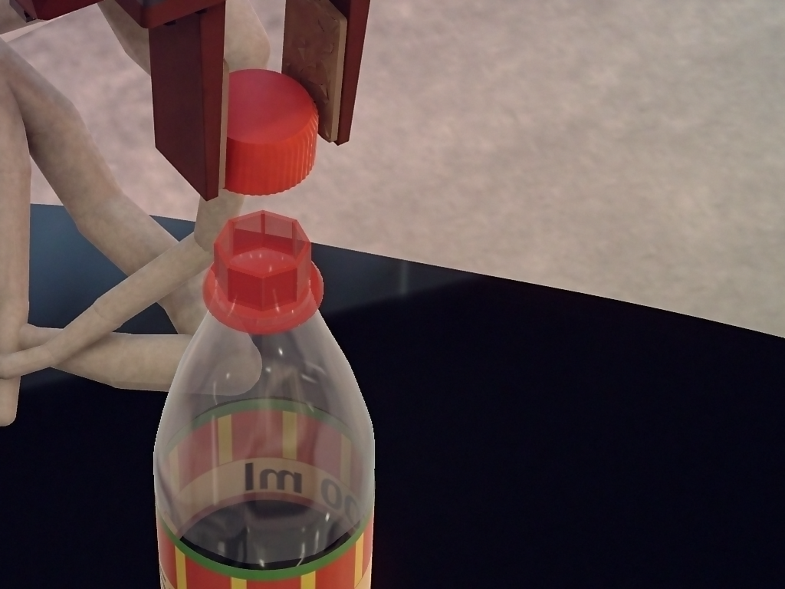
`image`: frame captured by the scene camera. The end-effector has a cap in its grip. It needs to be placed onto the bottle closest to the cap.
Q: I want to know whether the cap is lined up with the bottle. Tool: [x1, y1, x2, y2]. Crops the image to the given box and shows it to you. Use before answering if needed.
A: [90, 70, 330, 310]
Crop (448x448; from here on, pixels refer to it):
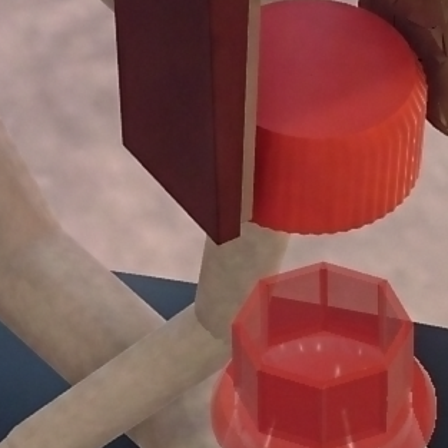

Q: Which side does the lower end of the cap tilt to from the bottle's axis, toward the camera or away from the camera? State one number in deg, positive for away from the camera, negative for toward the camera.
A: 1

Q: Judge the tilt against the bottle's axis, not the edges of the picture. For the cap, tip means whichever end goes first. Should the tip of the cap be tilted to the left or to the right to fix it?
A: The tip should be tilted to the right.

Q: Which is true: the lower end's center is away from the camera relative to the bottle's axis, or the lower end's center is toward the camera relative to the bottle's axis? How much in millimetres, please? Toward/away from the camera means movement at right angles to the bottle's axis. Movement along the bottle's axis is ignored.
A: away, 2.6 mm

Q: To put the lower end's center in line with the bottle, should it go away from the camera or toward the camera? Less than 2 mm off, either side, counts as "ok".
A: toward
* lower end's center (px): (308, 155)
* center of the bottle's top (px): (322, 324)
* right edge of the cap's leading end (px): (421, 158)
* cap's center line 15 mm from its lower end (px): (312, 72)
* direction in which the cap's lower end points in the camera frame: [-0.08, 0.68, 0.73]
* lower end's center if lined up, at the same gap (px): (321, 168)
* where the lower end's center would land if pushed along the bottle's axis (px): (310, 311)
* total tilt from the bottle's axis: 3°
